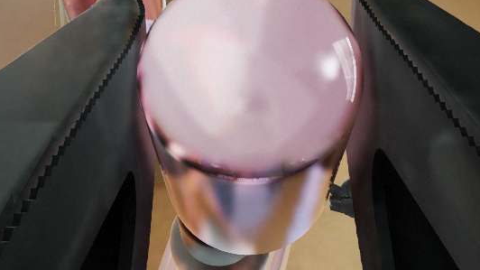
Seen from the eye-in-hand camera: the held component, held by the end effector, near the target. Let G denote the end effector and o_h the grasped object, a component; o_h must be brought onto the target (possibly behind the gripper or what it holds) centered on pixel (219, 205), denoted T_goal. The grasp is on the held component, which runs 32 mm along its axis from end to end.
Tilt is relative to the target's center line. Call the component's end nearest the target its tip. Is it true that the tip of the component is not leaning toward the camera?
Yes
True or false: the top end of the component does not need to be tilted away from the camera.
False
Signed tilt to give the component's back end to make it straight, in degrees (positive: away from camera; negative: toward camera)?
+4°
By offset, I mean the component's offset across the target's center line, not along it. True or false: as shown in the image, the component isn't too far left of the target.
True
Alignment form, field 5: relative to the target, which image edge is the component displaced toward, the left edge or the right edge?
Right edge
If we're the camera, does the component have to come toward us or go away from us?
away from us
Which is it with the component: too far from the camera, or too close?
Too close to the camera, 2 mm.
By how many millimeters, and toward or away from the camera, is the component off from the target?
2 mm toward the camera.
